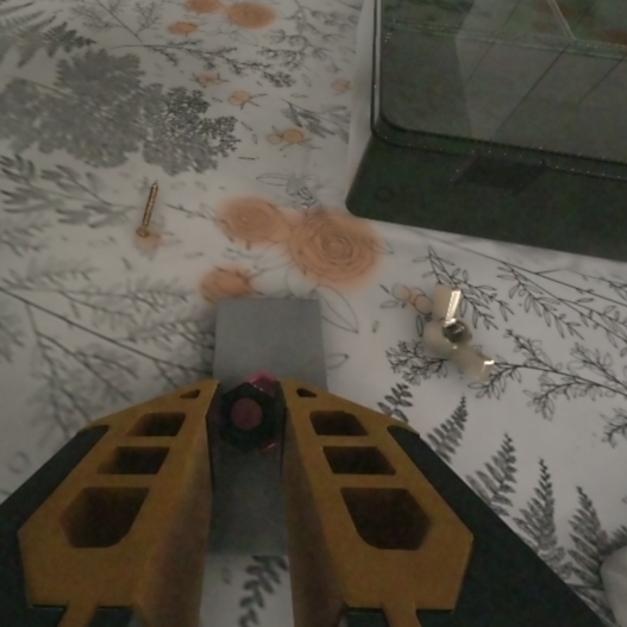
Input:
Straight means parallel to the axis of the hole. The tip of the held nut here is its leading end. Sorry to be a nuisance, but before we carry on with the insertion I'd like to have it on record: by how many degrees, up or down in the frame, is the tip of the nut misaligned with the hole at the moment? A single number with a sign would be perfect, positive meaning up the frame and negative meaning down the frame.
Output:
+10°

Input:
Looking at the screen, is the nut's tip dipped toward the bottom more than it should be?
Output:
No

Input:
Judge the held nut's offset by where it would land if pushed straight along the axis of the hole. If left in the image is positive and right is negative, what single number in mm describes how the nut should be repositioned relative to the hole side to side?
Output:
-5.5 mm

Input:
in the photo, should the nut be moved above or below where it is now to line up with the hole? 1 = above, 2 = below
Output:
1

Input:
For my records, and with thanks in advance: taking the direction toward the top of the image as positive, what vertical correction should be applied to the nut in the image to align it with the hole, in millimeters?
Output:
+1.0 mm

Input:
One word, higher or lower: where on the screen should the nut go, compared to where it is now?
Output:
higher
